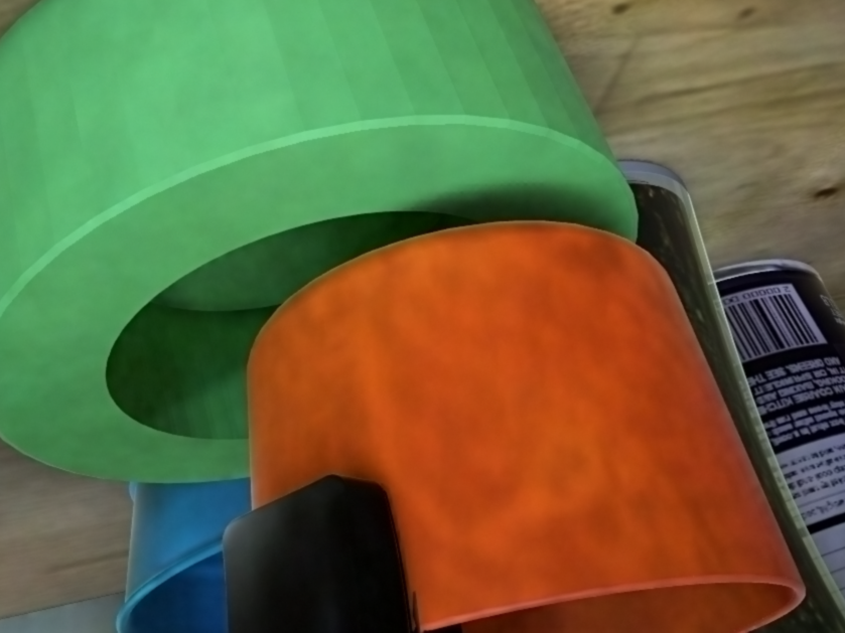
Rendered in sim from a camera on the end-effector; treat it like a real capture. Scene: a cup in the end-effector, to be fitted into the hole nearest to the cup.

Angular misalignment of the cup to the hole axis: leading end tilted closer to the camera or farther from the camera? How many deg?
Closer, 1°
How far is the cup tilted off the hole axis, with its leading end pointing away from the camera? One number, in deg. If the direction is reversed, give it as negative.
-1
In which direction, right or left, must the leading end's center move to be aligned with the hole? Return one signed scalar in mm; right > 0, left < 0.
-21.0
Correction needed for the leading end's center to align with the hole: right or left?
Left
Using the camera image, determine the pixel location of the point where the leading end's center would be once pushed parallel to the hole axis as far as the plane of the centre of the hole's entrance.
[439, 281]
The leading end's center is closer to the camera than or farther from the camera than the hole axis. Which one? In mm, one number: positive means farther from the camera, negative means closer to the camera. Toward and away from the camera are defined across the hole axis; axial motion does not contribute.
-6.9
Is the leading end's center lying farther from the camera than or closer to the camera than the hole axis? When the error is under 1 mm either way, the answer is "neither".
Closer
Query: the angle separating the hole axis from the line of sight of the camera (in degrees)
63°
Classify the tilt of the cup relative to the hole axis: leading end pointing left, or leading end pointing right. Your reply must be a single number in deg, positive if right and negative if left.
7
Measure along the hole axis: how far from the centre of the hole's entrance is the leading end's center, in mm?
7.2 mm
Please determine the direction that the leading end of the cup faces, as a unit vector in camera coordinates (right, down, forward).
[-0.16, -0.86, 0.49]
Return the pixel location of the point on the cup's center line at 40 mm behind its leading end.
[512, 576]
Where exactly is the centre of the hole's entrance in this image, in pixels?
[323, 340]
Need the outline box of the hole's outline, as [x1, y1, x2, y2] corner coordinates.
[105, 212, 525, 439]
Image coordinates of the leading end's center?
[453, 319]
